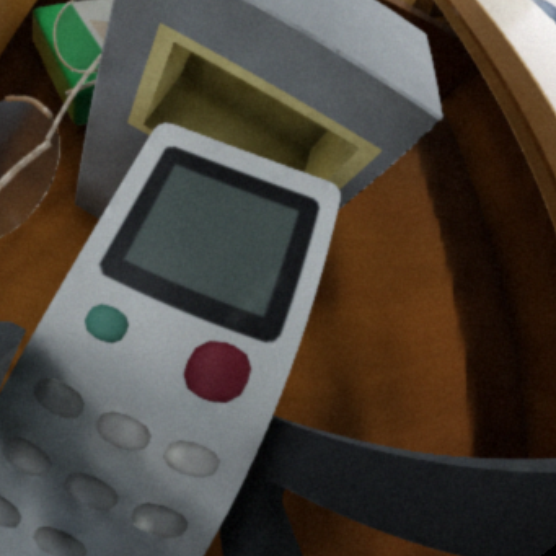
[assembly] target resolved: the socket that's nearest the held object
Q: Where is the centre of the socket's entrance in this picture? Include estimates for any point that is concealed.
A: (242, 136)

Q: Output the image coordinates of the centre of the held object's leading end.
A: (241, 181)

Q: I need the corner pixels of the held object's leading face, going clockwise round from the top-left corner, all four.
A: (161, 119), (341, 185), (306, 230), (162, 175)

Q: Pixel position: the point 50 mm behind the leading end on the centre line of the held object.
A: (144, 396)

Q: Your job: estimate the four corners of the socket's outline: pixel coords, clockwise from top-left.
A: (174, 41), (360, 148), (294, 209), (143, 124)

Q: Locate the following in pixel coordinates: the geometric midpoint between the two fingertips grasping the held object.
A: (126, 406)

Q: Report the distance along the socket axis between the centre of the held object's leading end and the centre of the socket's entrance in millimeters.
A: 6.6 mm

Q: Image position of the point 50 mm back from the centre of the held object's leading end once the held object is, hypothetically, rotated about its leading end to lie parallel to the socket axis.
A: (141, 395)

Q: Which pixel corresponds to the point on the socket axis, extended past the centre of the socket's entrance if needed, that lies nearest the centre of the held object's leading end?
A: (233, 156)

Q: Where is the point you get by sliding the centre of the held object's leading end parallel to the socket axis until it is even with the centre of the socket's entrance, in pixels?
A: (250, 161)

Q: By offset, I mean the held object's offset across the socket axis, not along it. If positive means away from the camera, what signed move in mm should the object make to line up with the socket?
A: -6.7 mm

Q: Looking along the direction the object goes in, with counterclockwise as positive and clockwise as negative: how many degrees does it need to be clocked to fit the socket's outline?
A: -13°

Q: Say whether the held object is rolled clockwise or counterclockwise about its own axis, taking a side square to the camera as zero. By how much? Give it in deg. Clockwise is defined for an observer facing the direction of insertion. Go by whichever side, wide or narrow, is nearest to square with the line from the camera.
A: Counterclockwise, 2°

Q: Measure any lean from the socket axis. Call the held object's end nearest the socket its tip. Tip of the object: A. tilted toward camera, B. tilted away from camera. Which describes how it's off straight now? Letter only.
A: A
